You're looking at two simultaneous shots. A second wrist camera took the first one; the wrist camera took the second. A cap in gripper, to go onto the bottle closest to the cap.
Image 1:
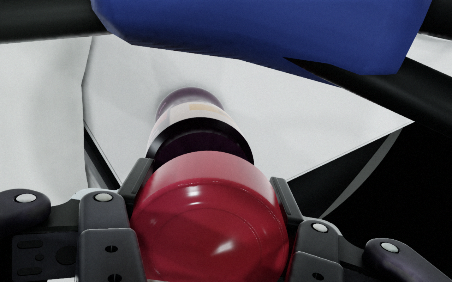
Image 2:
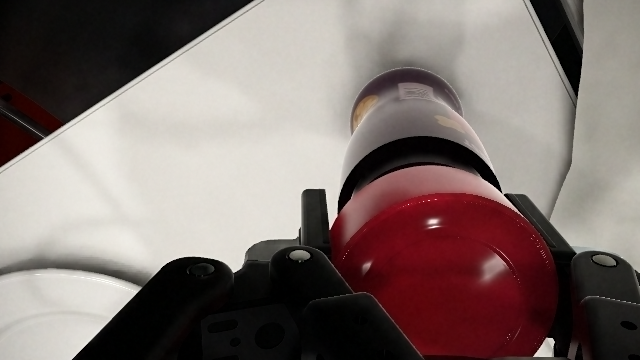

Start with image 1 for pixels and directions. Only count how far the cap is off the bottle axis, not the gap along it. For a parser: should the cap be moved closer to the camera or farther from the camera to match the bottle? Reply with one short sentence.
It should be moved closer to the camera.
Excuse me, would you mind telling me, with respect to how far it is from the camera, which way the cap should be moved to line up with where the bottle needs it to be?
Nearer the camera
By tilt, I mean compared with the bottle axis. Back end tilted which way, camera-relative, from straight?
Away from the camera.
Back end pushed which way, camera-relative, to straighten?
Toward the camera.
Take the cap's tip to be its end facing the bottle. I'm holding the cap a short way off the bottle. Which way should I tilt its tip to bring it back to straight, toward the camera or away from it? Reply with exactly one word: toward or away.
away
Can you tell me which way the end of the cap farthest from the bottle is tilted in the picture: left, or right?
Left
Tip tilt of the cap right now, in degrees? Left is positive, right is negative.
-7°
